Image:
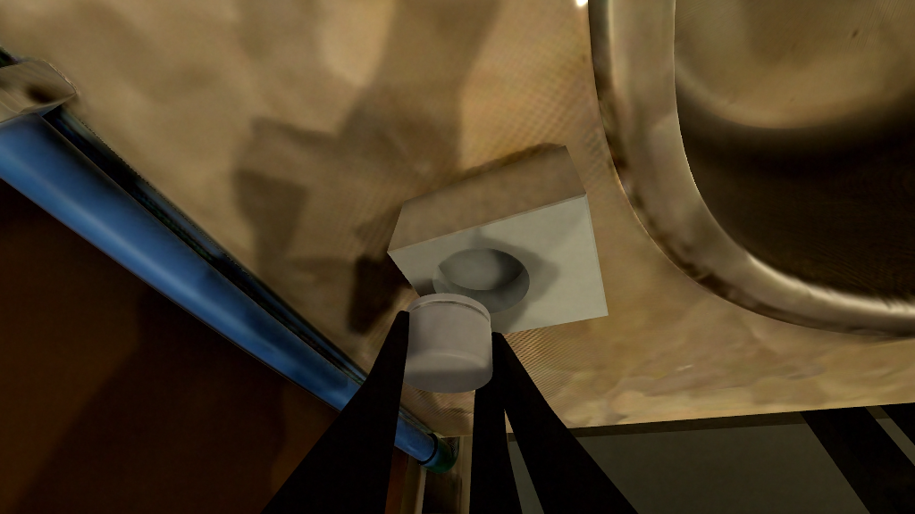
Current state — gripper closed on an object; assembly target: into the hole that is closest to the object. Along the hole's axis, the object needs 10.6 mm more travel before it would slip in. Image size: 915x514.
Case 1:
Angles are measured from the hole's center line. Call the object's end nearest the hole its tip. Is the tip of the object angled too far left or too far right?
Too far left

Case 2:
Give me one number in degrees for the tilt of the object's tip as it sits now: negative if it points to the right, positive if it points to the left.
+1.7°

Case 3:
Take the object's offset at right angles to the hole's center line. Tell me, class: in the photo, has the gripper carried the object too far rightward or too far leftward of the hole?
It has carried it too far leftward.

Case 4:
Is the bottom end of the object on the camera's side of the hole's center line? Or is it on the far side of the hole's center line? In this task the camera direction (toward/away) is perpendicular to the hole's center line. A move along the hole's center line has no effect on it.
far side

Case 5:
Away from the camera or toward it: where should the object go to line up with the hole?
Toward it

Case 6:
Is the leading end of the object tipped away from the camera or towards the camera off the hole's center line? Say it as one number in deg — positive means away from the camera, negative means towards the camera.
-4.7

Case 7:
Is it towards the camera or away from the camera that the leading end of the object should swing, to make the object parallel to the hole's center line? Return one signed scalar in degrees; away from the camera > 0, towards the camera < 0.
4.7
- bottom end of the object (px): (447, 318)
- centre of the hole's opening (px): (480, 284)
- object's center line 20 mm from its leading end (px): (443, 372)
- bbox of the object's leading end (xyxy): [404, 292, 490, 339]
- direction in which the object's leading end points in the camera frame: [0.04, -0.73, 0.68]
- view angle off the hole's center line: 47.2°
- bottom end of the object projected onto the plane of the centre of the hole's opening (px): (449, 295)
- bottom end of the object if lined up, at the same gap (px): (480, 306)
